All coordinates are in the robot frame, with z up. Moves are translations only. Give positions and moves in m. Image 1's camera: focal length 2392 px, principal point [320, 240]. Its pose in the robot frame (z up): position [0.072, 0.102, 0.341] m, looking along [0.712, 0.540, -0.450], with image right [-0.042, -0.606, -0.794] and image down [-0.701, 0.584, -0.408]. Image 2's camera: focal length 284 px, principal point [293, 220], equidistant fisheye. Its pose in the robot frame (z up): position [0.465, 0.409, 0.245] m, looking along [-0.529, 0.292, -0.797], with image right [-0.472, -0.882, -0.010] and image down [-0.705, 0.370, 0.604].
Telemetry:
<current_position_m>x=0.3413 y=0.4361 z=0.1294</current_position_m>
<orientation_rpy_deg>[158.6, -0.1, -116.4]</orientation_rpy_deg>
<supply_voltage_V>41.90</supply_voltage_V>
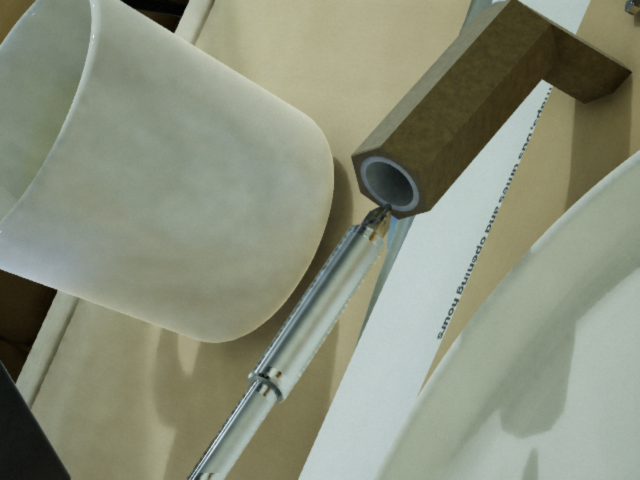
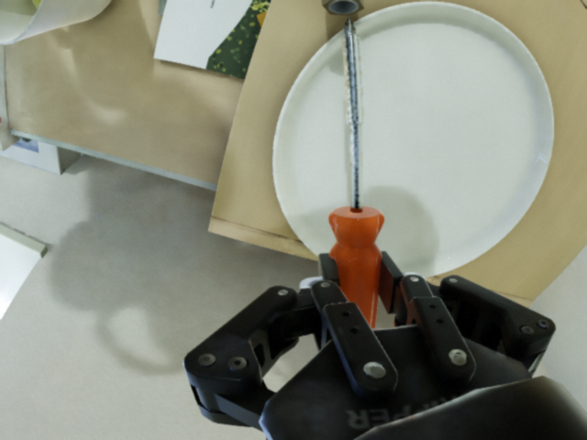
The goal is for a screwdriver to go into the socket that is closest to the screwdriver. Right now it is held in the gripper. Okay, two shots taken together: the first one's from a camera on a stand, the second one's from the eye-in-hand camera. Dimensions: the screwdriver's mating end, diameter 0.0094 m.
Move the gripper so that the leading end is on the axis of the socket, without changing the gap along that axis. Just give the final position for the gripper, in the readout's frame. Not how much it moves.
x=0.3435 y=0.4381 z=0.1316
